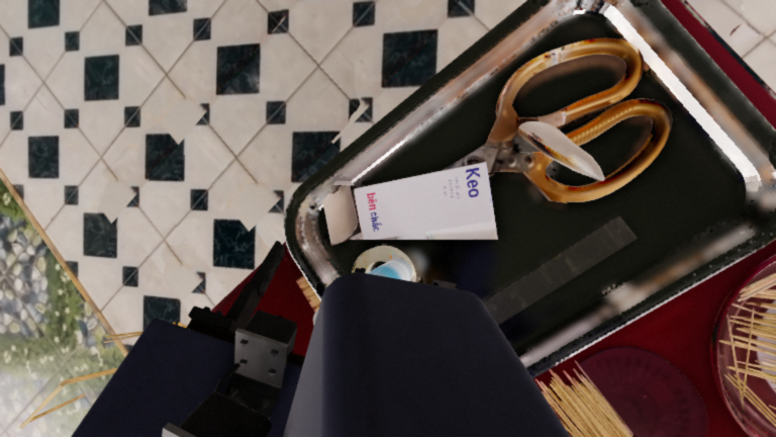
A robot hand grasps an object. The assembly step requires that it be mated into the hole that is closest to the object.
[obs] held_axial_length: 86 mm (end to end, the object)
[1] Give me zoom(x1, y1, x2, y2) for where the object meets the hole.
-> zoom(330, 220, 450, 340)
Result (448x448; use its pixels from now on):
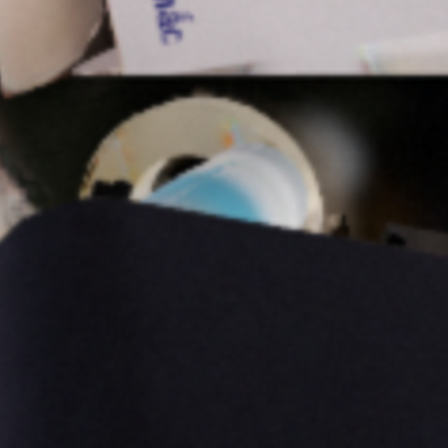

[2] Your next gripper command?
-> Tilt the object's tail end 15 deg right and 10 deg up in the image, pivoting on its leading end. Shift the object 16 mm left and 8 mm down in the image. Then guide it straight in.

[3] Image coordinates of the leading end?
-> (258, 194)

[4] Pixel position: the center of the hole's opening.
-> (191, 222)

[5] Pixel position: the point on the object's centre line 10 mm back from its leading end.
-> (234, 210)

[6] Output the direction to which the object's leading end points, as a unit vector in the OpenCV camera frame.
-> [0.46, -0.18, 0.87]

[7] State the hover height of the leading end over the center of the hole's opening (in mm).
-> 10 mm

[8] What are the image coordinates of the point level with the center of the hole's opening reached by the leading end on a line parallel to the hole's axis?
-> (267, 186)
